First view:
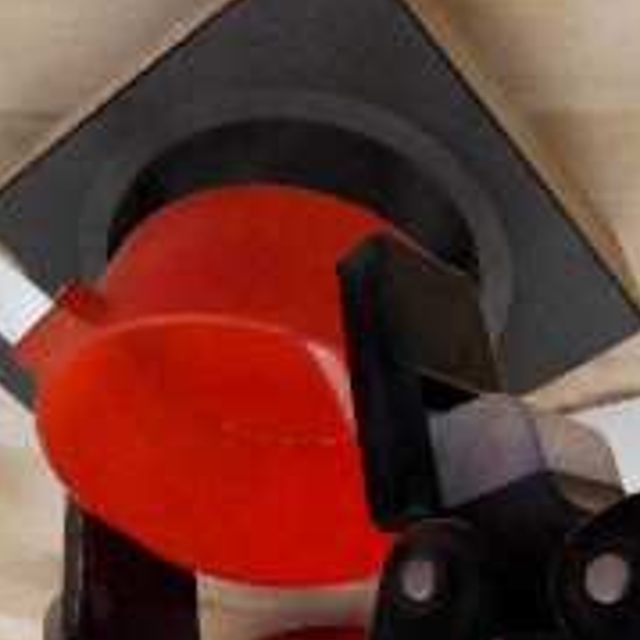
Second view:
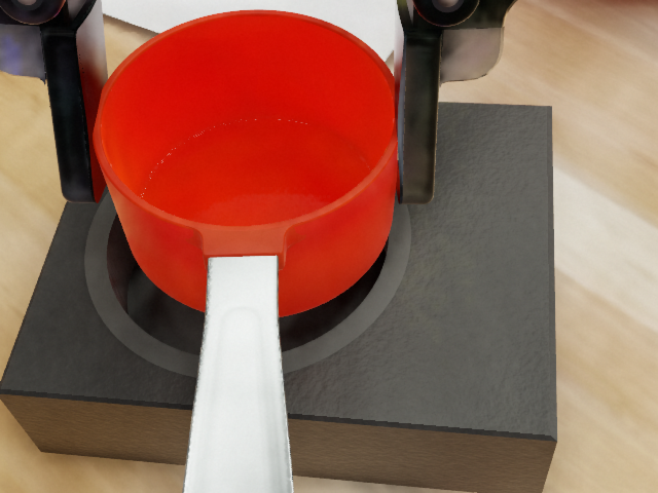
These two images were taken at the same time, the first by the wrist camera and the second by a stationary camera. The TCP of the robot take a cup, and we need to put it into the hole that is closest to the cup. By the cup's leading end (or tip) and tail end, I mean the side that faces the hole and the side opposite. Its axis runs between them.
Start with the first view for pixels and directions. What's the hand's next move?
Tilt the cup's tail end 3 degrees towards the camera, pivoting on its leading end. Shift the cup 4.3 mm towards the camera. Then slide it straight in.
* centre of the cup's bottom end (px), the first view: (281, 328)
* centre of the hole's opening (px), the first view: (289, 290)
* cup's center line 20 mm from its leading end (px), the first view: (259, 413)
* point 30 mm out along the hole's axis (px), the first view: (262, 412)
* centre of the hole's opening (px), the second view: (247, 234)
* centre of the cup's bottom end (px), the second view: (260, 212)
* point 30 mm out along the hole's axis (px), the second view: (226, 147)
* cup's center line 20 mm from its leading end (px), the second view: (253, 153)
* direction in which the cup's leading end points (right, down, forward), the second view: [0.02, 0.60, 0.80]
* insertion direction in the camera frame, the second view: [0.07, 0.59, 0.81]
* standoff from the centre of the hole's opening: 5.3 mm
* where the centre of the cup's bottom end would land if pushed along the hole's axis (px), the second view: (263, 226)
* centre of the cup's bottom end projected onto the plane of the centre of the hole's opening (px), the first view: (285, 309)
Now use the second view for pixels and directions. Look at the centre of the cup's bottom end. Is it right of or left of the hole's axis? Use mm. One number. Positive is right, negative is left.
4.1
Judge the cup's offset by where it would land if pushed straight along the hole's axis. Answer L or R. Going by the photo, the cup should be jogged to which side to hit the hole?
L
